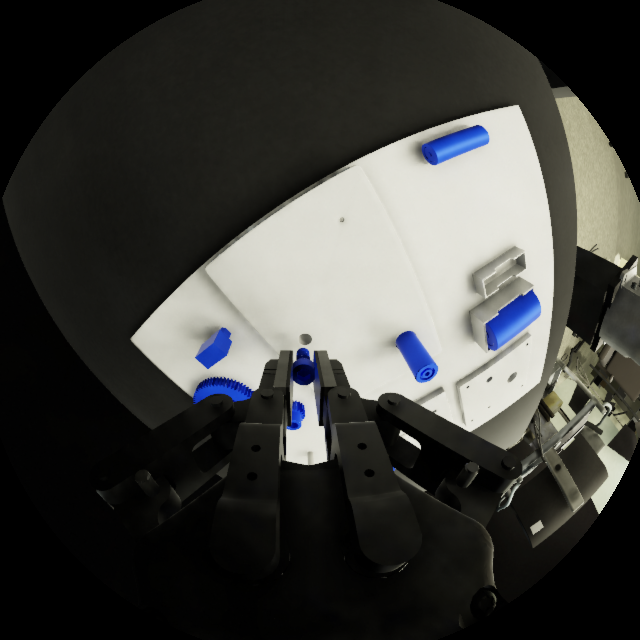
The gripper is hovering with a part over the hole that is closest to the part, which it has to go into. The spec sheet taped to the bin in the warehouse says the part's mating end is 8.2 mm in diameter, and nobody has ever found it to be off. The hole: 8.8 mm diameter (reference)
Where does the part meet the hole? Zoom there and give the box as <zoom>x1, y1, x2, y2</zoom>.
<zoom>250, 310, 350, 410</zoom>
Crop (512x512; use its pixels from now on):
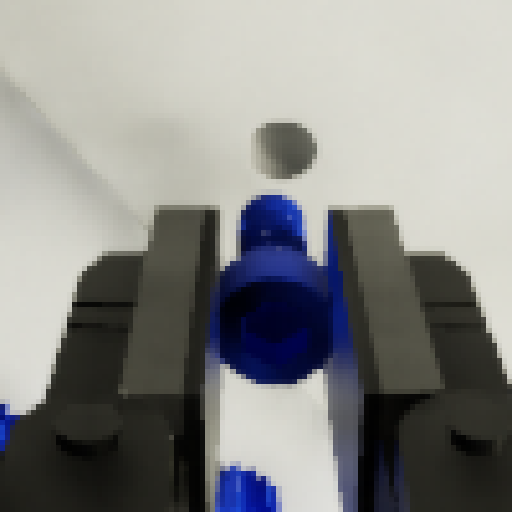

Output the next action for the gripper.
Swing the part's tail end 14.7° further from the camera, pivoting on its leading end. Shift the part 2 mm to the right and 3 mm nearer to the camera. Then guide it straight in.
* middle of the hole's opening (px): [281, 151]
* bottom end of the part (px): [271, 223]
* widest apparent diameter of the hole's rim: 70 px
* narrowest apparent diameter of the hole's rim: 57 px
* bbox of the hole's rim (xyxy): [246, 122, 316, 179]
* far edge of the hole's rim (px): [282, 180]
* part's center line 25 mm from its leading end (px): [274, 318]
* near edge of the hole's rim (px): [280, 122]
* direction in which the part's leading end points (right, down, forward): [-0.08, -0.26, 0.96]
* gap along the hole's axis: 11 mm
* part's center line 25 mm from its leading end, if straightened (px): [276, 366]
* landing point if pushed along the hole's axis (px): [269, 171]
